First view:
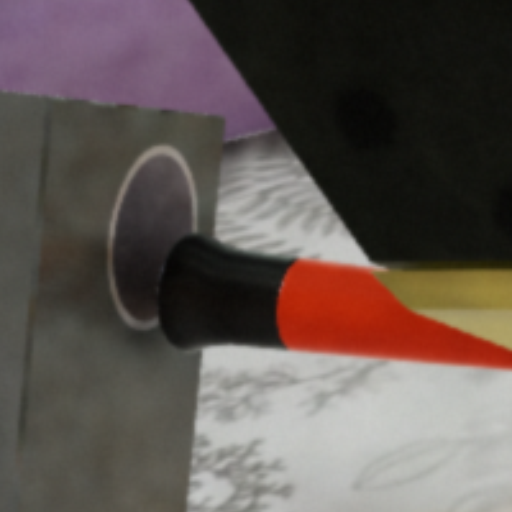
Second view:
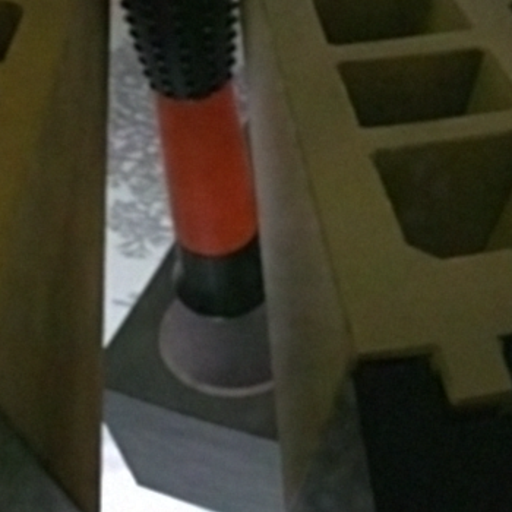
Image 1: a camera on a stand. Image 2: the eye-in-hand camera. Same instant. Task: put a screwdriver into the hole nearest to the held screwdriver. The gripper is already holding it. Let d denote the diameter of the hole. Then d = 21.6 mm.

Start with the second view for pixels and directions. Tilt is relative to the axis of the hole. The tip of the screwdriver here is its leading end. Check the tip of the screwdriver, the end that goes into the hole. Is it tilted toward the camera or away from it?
Away from it
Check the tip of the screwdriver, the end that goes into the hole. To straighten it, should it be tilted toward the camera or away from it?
Toward the camera
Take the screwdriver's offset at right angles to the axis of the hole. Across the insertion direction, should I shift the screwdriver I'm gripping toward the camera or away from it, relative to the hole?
I should shift it toward the camera.
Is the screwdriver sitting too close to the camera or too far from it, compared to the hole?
Too far
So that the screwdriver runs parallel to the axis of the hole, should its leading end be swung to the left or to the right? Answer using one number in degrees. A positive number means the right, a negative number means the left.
2
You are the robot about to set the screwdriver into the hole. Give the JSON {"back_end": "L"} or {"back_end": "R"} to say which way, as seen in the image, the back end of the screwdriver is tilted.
{"back_end": "R"}
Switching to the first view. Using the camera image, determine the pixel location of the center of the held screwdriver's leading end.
[181, 290]
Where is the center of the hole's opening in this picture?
[155, 238]
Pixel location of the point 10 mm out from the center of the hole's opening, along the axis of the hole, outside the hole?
[225, 248]
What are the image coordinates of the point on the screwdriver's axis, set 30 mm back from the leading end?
[392, 315]
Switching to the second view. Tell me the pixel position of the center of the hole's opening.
[239, 330]
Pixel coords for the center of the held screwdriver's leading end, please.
[225, 282]
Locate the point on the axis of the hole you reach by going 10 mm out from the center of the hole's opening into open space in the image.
[231, 295]
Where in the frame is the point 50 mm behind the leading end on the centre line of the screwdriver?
[188, 63]
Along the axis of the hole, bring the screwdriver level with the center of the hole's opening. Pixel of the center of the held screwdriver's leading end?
[227, 289]
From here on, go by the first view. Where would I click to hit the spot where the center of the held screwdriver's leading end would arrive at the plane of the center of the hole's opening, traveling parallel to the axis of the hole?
[167, 288]
